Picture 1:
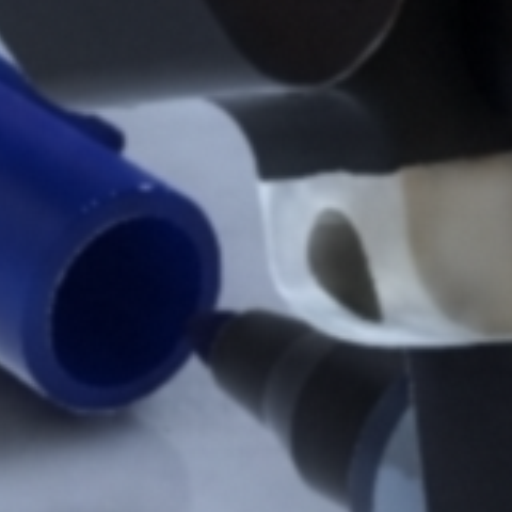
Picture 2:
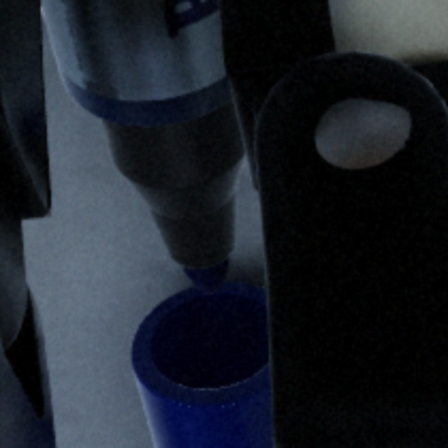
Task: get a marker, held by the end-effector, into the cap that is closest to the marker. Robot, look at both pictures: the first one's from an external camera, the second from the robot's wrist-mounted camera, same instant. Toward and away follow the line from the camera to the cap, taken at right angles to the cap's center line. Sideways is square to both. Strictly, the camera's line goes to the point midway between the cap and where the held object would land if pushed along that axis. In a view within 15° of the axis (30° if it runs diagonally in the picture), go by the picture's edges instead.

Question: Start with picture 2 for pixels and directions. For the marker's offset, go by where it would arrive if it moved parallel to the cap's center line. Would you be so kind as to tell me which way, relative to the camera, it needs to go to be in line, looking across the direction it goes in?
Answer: Away from the camera
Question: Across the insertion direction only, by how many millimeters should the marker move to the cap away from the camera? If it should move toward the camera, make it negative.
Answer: +2.4 mm
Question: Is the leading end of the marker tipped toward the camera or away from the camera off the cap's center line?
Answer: away
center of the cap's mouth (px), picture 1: [125, 302]
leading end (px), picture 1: [192, 323]
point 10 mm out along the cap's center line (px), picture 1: [205, 355]
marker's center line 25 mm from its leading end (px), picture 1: [400, 434]
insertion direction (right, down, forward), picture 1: [-0.57, -0.40, 0.72]
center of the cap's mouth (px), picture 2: [214, 339]
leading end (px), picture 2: [211, 290]
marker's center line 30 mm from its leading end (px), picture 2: [165, 64]
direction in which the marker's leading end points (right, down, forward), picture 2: [0.15, 0.70, 0.70]
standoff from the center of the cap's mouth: 0.0092 m
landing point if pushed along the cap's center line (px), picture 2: [224, 354]
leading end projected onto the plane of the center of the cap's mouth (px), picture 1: [118, 275]
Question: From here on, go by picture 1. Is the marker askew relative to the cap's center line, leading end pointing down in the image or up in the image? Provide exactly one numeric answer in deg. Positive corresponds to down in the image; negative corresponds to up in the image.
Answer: 3
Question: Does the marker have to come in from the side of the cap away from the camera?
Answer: No
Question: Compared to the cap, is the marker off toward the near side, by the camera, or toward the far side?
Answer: Toward the near side, 2.0 mm.
